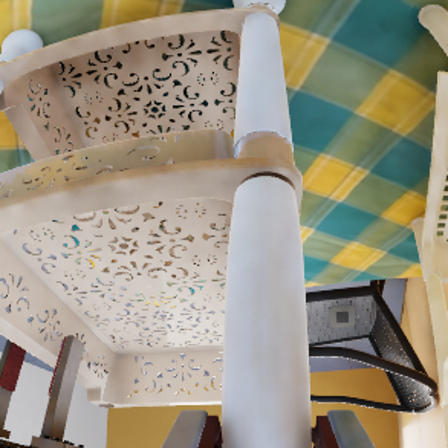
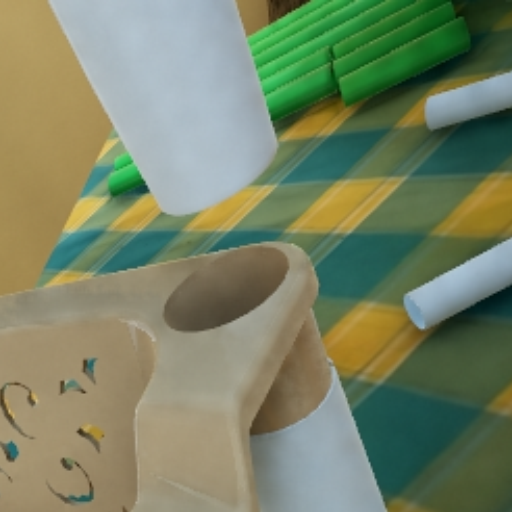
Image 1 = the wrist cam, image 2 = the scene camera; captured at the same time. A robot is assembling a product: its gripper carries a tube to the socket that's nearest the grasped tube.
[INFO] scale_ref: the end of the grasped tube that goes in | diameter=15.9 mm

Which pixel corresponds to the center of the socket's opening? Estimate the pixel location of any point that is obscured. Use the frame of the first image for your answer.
[266, 191]
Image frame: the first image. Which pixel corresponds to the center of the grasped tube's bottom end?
[265, 196]
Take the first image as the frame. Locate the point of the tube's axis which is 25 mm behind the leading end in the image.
[265, 277]
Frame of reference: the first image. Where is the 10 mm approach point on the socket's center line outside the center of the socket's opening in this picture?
[266, 217]
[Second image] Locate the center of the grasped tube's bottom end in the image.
[217, 177]
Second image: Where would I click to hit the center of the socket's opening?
[223, 289]
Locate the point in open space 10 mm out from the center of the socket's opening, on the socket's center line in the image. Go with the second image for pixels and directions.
[191, 222]
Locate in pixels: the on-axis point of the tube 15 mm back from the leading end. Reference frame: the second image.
[167, 60]
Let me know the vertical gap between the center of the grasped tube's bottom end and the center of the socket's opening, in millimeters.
10.2 mm
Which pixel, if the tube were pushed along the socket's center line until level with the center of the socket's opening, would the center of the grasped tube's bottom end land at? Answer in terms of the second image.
[246, 246]
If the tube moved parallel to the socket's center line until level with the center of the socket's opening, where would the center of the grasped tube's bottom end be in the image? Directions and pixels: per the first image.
[264, 169]
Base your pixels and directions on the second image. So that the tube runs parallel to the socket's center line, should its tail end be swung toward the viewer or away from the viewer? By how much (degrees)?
Toward, 1°
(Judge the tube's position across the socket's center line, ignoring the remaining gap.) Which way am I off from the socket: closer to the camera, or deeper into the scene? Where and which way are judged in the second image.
Deeper into the scene.
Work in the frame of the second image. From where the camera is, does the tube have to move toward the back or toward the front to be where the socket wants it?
front
